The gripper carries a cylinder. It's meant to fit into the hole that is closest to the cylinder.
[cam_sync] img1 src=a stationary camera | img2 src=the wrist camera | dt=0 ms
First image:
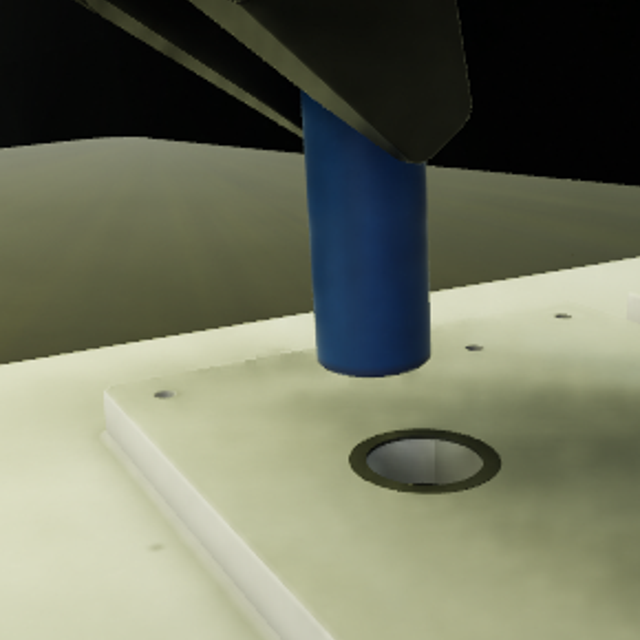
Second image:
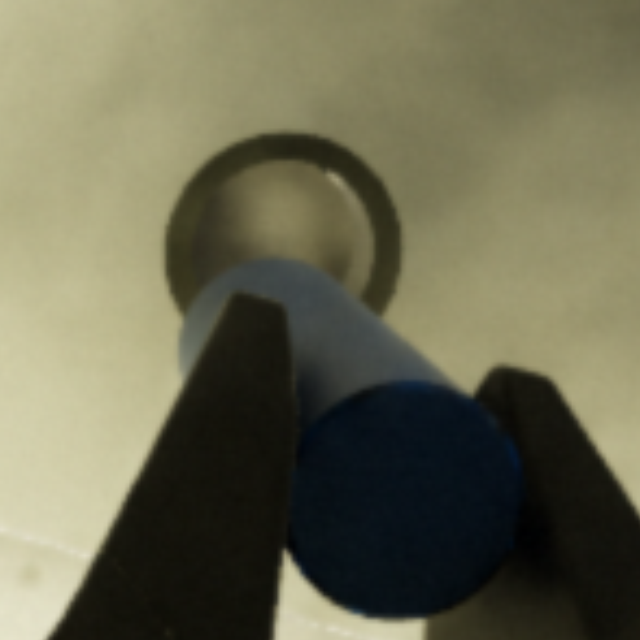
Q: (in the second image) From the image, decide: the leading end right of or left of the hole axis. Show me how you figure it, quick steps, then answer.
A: Leading end at (270, 349), hole at (284, 252)
Gap along the axis ≈ 16.2 mm
Pushed straight in, it lands at (236, 319)
Its miss has a component of 47.4 px left
Scale that way ≈ 10.73 px/mm
Offset = 47.4 / 10.73 = 4.4 mm
So: Left

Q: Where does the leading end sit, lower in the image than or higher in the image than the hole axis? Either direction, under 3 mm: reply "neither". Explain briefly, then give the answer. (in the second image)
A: Leading end at (270, 349), hole at (284, 252)
Gap along the axis ≈ 16.2 mm
Pushed straight in, it lands at (236, 319)
Its miss has a component of 65.6 px down in the image
Scale that way ≈ 10.73 px/mm
Offset = 65.6 / 10.73 = 6.1 mm
So: Lower

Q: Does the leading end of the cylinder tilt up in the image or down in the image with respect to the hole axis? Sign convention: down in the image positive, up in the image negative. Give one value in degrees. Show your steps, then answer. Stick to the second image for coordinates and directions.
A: Leading end at (270, 349)
30 mm back along its center line: (343, 433)
If it were straight, that would be at (351, 419)
The difference has a component of 13.6 px down in the image
At about 13.49 px/mm, that's 13.6 / 13.49 = 1.0 mm
Its back end leans asin(1.0 / 30) = 2° that way, so its leading end points up in the image
So: -2

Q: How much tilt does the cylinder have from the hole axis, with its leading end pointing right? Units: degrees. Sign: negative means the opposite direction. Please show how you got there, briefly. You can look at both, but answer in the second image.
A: Leading end at (270, 349)
30 mm back along its center line: (343, 433)
If it were straight, that would be at (351, 419)
The difference has a component of 7.6 px left
At about 13.52 px/mm, that's 7.6 / 13.52 = 0.6 mm
Its back end leans asin(0.6 / 30) = 1° that way, so its leading end points right
So: 1
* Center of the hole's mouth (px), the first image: (424, 458)
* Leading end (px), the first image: (374, 358)
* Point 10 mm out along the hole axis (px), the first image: (425, 394)
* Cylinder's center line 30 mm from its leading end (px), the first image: (364, 145)
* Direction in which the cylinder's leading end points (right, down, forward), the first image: [0.05, 0.96, 0.27]
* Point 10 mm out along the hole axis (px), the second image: (307, 267)
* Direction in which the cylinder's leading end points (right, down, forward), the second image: [-0.13, -0.15, 0.98]
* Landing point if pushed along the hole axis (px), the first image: (374, 464)

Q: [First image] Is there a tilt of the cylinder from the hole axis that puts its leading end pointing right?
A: Yes

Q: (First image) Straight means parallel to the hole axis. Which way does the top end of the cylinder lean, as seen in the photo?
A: Left

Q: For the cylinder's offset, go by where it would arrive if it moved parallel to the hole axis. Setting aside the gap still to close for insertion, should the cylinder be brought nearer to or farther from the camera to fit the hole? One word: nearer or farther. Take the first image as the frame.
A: farther

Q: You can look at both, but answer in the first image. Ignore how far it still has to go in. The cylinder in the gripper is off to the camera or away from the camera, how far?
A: To the camera, 2.1 mm.
